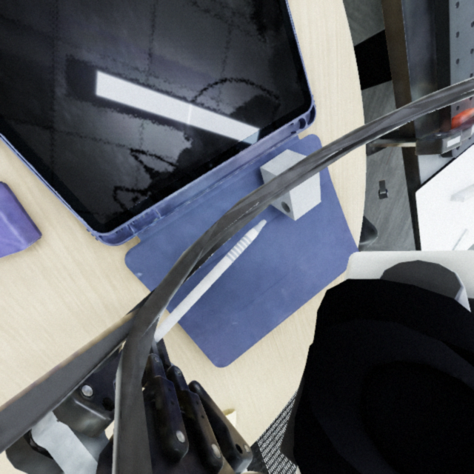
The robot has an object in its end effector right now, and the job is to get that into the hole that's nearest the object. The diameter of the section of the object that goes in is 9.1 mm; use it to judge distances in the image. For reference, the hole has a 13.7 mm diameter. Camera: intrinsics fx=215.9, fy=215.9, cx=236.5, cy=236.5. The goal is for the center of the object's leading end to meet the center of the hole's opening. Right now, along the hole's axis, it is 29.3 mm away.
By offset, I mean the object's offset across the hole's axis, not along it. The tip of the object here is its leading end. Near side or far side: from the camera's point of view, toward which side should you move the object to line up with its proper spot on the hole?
Far side

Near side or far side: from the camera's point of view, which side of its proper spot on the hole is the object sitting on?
Near side

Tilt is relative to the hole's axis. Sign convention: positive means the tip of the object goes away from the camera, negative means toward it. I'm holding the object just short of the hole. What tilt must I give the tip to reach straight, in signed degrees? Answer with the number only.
-2

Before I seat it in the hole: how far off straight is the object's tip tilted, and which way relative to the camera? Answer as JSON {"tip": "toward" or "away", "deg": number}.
{"tip": "away", "deg": 2}

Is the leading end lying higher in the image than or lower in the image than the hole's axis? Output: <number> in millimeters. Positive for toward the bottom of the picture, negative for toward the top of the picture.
-1

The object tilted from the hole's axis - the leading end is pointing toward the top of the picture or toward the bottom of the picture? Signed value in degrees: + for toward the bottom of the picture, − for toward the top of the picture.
-11

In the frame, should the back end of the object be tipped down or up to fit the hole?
up
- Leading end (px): [265, 220]
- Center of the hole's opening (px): [285, 207]
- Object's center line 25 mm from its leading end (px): [247, 239]
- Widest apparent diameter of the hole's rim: 13 px
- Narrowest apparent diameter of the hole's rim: 6 px
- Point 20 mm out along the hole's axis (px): [270, 218]
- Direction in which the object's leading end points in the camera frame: [0.68, -0.71, 0.18]
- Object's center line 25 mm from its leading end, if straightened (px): [244, 235]
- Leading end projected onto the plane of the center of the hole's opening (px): [289, 203]
